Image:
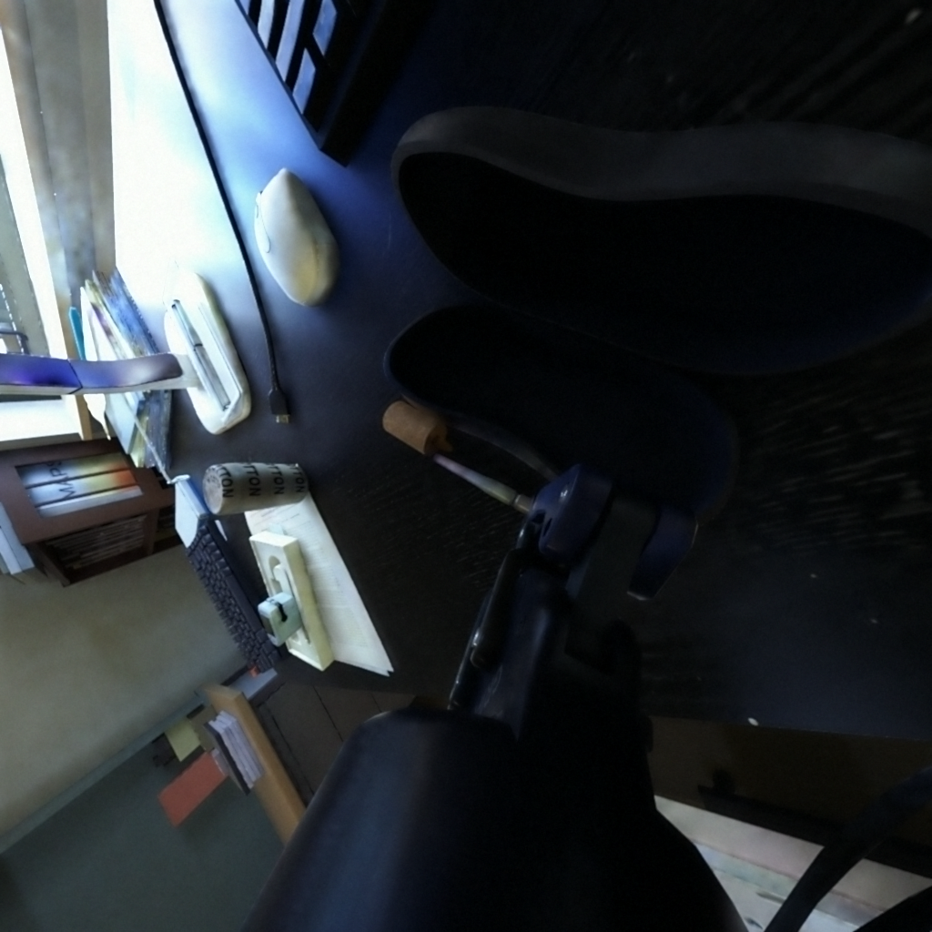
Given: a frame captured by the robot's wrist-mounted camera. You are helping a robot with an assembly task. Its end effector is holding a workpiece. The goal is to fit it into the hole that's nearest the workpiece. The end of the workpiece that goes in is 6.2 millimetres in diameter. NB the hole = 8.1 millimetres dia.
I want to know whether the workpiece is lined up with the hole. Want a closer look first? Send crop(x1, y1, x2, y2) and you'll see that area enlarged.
crop(400, 420, 500, 520)
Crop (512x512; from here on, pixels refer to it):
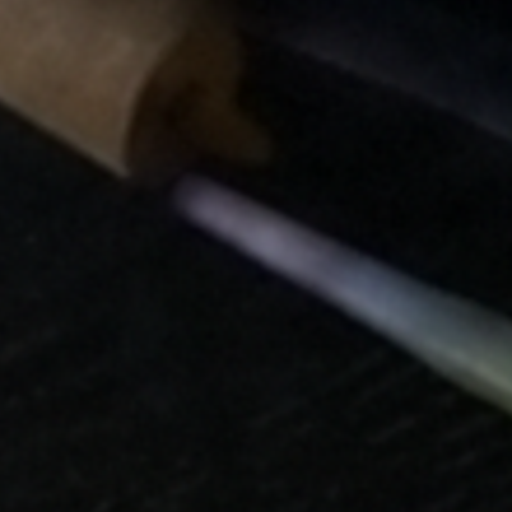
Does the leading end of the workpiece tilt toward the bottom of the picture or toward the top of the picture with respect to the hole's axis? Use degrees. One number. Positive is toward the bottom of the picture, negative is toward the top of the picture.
3
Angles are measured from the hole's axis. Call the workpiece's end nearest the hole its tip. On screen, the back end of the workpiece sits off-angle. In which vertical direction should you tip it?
Down
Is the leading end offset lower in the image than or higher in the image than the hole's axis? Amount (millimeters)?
9.5 mm lower
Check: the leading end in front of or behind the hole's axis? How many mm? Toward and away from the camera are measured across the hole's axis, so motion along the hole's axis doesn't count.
7.5 mm behind
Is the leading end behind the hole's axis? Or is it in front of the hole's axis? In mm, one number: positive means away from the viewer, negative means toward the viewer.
7.5
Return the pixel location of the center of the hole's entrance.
[184, 106]
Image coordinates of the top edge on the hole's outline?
[201, 79]
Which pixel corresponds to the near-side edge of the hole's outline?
[171, 97]
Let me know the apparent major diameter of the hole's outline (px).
64
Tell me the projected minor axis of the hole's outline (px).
31
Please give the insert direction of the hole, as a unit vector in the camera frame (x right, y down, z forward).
[-0.80, -0.48, 0.36]
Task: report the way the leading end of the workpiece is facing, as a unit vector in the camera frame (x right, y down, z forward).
[-0.84, -0.44, 0.31]
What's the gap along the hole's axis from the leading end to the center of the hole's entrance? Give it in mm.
1.2 mm
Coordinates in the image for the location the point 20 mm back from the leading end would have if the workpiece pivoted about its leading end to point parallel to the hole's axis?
[297, 262]
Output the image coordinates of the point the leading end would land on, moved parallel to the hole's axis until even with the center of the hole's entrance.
[170, 184]
